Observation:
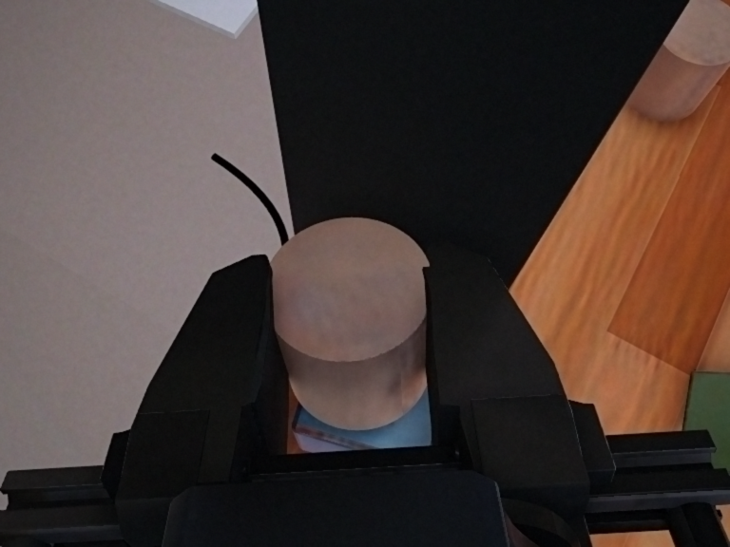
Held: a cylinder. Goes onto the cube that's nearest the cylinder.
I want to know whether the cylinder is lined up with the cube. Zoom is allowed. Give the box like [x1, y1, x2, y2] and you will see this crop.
[240, 237, 550, 547]
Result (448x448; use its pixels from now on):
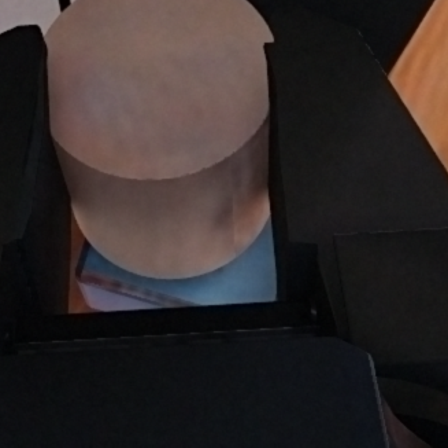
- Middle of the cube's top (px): (199, 207)
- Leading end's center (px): (172, 181)
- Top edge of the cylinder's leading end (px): (174, 93)
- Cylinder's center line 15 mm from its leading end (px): (164, 129)
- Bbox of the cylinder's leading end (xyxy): [71, 93, 275, 279]
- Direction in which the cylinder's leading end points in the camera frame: [0.06, 0.56, 0.83]
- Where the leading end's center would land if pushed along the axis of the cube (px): (171, 192)
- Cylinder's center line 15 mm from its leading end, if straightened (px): (175, 151)

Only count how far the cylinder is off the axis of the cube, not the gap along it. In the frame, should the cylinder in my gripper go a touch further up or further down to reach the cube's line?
down

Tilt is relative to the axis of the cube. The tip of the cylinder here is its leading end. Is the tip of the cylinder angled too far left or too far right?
Too far right

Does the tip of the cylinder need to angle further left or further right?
Further left

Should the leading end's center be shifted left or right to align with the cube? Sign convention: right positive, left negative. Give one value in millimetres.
4.1

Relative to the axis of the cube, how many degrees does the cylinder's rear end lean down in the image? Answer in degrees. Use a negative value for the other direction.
-12

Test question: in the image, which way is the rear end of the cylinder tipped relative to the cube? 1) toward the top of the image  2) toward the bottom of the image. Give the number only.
1
